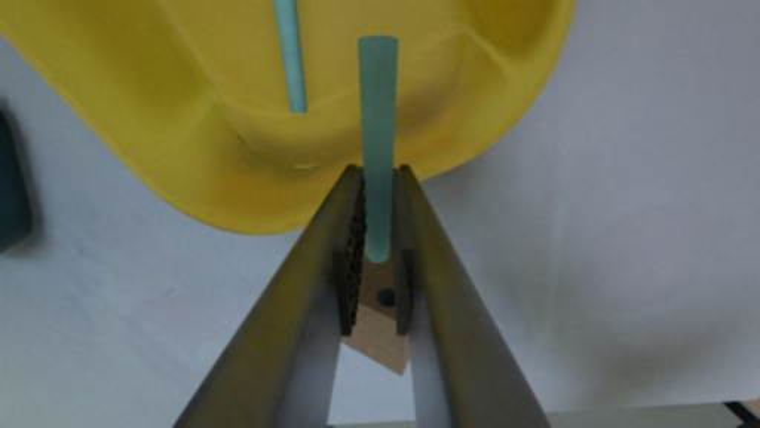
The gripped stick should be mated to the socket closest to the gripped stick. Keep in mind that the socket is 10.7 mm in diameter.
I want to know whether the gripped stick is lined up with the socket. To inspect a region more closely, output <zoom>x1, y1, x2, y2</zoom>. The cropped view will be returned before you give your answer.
<zoom>300, 140, 490, 330</zoom>
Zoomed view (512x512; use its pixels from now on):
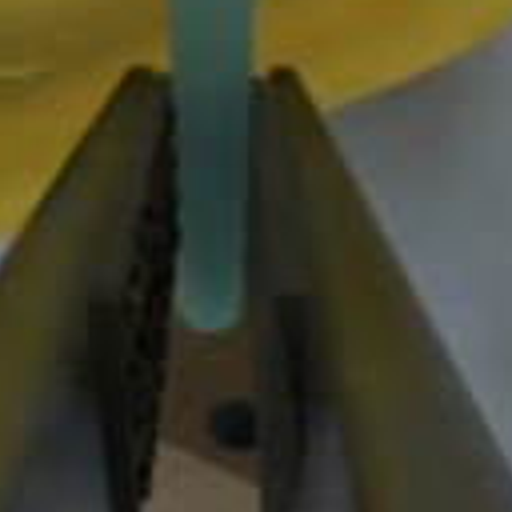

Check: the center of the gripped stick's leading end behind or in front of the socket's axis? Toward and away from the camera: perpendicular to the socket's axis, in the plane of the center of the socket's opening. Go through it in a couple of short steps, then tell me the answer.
Leading end at (211, 313), socket at (241, 424)
Gap along the axis ≈ 31.6 mm
Pushed straight in, it lands at (209, 457)
Its miss has a component of 34.1 px toward the viewer
Scale that way ≈ 4.37 px/mm
Offset = 34.1 / 4.37 = 7.8 mm
Answer: in front

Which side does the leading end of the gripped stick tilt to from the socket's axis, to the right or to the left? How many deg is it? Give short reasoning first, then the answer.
Leading end at (211, 313)
30 mm back along its center line: (210, 134)
If it were straight, that would be at (213, 131)
The difference has a component of 2.3 px to the left
At about 7.6 px/mm, that's 2.3 / 7.6 = 0.3 mm
Its rear end leans asin(0.3 / 30) = 1° that way, so its leading end points to the right
Answer: right, 1 degree

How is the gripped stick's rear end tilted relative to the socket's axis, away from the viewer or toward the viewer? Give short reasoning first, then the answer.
If it were straight, the gripped stick would be seen about 52° from end-on
It's seen about 50° from end-on
Its rear end leans 52 - 50 = 2° toward the viewer, so its leading end points away from the viewer
Answer: toward

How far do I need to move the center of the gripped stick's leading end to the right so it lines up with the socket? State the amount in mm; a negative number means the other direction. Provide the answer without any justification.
5.7

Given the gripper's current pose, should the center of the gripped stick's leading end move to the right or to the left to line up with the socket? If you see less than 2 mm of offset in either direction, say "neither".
right

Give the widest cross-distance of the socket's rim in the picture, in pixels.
57 px

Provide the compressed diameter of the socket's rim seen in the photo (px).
44 px

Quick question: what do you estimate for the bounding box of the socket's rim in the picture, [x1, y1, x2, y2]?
[213, 403, 270, 447]

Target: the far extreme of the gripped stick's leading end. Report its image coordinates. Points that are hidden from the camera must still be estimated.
(212, 295)

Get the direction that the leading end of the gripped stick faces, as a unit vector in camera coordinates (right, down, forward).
[0.00, 0.87, 0.49]

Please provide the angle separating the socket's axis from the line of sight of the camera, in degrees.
43 degrees
